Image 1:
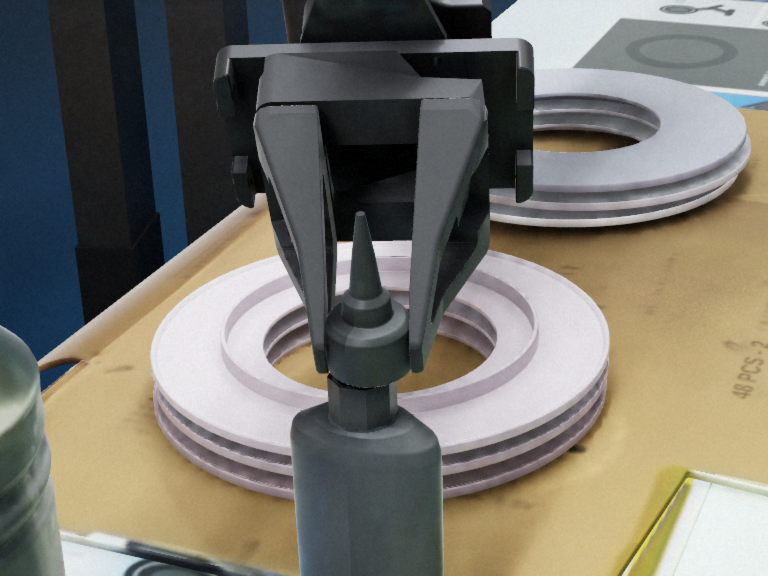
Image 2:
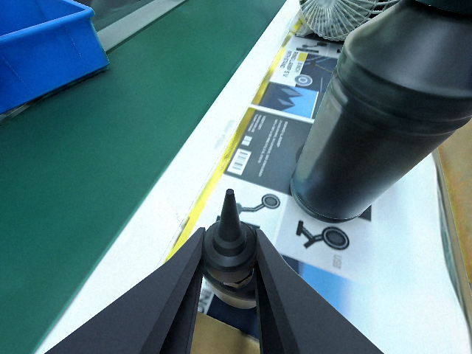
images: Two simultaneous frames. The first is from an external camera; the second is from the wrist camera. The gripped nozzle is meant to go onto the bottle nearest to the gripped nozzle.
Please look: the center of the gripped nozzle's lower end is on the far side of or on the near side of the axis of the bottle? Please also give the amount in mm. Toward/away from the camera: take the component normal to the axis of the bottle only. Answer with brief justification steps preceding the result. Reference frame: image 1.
Image 1: lower end at (370, 362), bottle at (361, 373)
Image 2: lower end at (229, 255), bottle at (235, 262)
Let g be the gap along the axis, d the offset away from image 1's camera, and s the offset to the right in image 1
s ≈ 2.8 mm
In image 1 it looks 3.4 mm out along the axis: 0.88 g + 0.48 d = 3.4
In image 2 it looks 2.9 mm out along the axis: 0.22 g - 0.97 d - 0.09 s = 2.9
Solving: g = 5.0 mm, d = -2.1 mm
So: Near side, 2.1 mm
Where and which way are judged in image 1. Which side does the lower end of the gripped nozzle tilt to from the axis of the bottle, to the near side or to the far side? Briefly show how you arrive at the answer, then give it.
Lower end at (370, 362)
50 mm back along its center line: (360, 219)
If it were straight, that would be at (364, 208)
The difference has a component of 9.5 px to the near side
At about 1.36 px/mm, that's 9.5 / 1.36 = 7.0 mm
Its tail end leans asin(7.0 / 50) = 8° that way, so its lower end points to the far side
So: Far side
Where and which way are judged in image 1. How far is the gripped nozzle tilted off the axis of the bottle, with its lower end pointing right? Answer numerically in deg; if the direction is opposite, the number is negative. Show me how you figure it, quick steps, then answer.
Lower end at (370, 362)
50 mm back along its center line: (360, 219)
If it were straight, that would be at (364, 208)
The difference has a component of 3.9 px left
At about 3.51 px/mm, that's 3.9 / 3.51 = 1.1 mm
Its tail end leans asin(1.1 / 50) = 1° that way, so its lower end points right
So: +1
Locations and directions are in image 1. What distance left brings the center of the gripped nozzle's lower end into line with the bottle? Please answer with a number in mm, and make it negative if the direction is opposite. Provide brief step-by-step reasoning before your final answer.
Lower end at (370, 362), bottle at (361, 373)
Gap along the axis ≈ 5.0 mm
Pushed straight on, it lands at (371, 376)
Its miss has a component of 9.3 px right
Scale that way ≈ 3.31 px/mm
Offset = 9.3 / 3.31 = 2.8 mm
So: +2.8
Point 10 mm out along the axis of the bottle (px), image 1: (360, 344)
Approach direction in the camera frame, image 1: [0.03, 0.90, 0.43]
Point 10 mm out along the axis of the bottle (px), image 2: (235, 257)
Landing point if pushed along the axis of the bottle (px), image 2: (229, 258)
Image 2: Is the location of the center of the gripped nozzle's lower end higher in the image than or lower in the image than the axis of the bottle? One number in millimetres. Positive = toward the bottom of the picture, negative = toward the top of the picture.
-1.9
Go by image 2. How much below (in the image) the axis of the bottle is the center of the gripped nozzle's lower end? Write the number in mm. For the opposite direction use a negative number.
-1.9
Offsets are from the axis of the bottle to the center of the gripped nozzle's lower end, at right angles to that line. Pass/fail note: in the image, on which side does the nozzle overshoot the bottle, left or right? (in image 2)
Left
